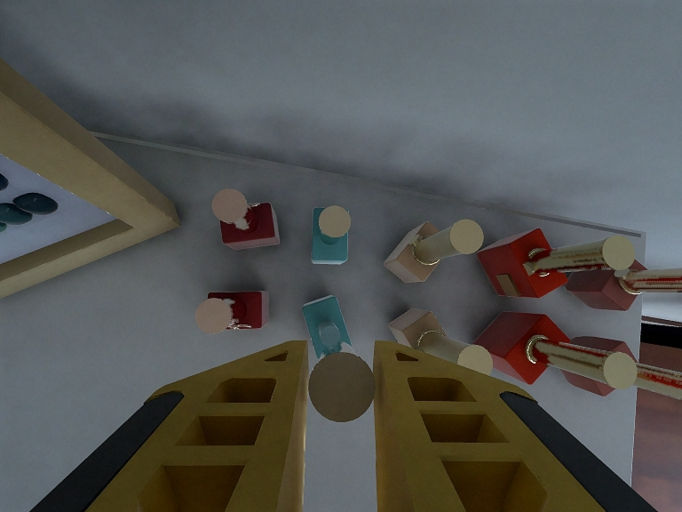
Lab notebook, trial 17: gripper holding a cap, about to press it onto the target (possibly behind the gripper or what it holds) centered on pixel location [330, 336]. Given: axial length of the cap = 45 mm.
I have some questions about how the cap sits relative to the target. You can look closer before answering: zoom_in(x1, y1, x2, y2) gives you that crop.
zoom_in(280, 300, 380, 400)
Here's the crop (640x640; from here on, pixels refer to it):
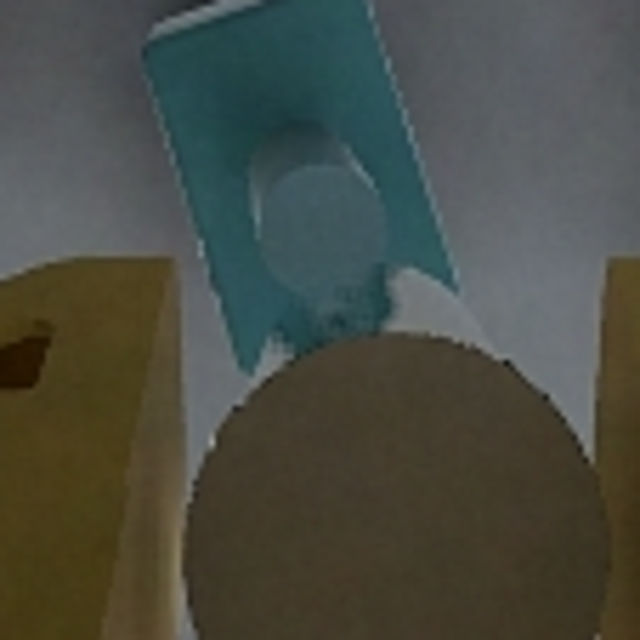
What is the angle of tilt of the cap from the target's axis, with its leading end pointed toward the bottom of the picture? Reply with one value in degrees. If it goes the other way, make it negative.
4
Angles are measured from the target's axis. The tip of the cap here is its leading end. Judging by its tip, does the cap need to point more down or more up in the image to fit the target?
up
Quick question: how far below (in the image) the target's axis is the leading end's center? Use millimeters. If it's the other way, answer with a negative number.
3.3
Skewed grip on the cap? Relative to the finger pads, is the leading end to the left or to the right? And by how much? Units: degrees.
0°
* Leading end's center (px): (376, 381)
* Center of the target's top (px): (323, 230)
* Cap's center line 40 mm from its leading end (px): (393, 527)
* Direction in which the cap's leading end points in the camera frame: [-0.02, 0.16, 0.99]
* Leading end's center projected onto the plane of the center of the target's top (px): (337, 278)
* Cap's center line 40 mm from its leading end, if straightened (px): (459, 600)
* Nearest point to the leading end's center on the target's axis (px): (357, 319)
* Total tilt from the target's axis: 5°
